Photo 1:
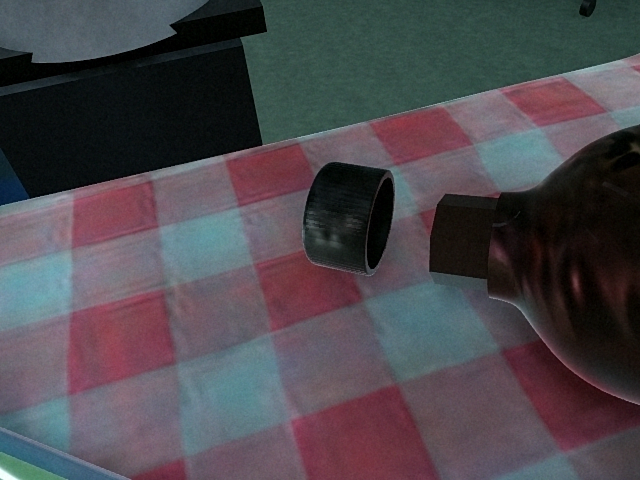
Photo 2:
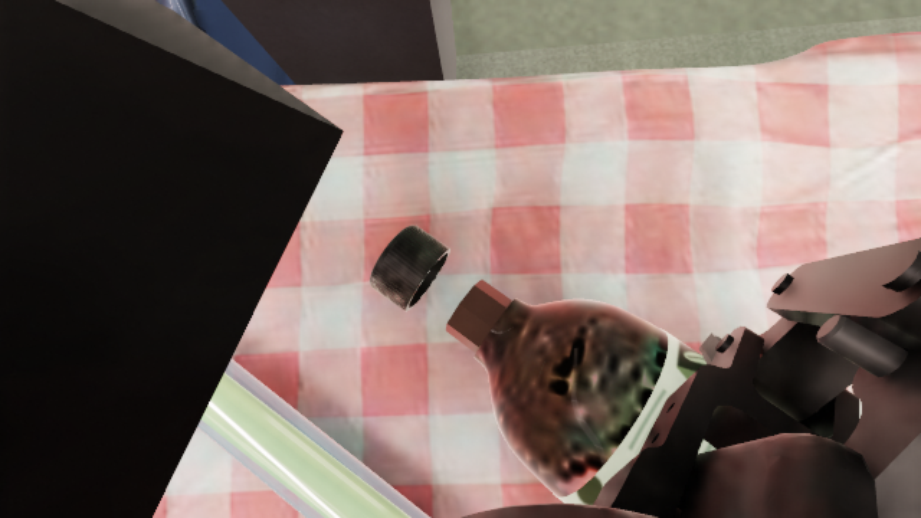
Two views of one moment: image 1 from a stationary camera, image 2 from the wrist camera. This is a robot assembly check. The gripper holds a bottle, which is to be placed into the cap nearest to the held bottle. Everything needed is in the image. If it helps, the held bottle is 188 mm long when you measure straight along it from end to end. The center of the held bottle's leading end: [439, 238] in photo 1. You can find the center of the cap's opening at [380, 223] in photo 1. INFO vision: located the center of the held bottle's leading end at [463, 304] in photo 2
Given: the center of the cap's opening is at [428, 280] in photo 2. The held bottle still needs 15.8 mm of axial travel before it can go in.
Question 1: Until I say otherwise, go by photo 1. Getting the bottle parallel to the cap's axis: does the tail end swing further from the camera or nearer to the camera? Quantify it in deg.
further, 5 deg
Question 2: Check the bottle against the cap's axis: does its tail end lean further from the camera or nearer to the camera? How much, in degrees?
nearer, 5 deg
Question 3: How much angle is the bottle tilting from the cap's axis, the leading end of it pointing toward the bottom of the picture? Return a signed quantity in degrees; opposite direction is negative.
+4
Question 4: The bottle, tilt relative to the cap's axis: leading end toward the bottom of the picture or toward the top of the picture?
down
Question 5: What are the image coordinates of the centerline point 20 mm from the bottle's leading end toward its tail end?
[520, 247]
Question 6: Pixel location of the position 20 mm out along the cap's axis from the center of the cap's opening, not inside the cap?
[456, 237]
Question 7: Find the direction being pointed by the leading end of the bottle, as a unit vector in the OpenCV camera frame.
[-0.91, -0.11, 0.40]
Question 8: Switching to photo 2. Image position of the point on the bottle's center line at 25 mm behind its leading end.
[519, 345]
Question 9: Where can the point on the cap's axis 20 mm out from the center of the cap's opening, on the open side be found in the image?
[472, 311]
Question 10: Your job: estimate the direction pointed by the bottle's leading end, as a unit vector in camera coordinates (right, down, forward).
[-0.80, -0.56, 0.21]
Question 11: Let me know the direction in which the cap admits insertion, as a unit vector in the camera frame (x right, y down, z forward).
[-0.82, -0.56, 0.09]
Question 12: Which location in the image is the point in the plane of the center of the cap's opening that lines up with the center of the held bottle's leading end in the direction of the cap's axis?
[429, 280]
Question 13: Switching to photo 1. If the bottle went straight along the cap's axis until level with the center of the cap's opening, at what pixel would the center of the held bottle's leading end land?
[381, 227]
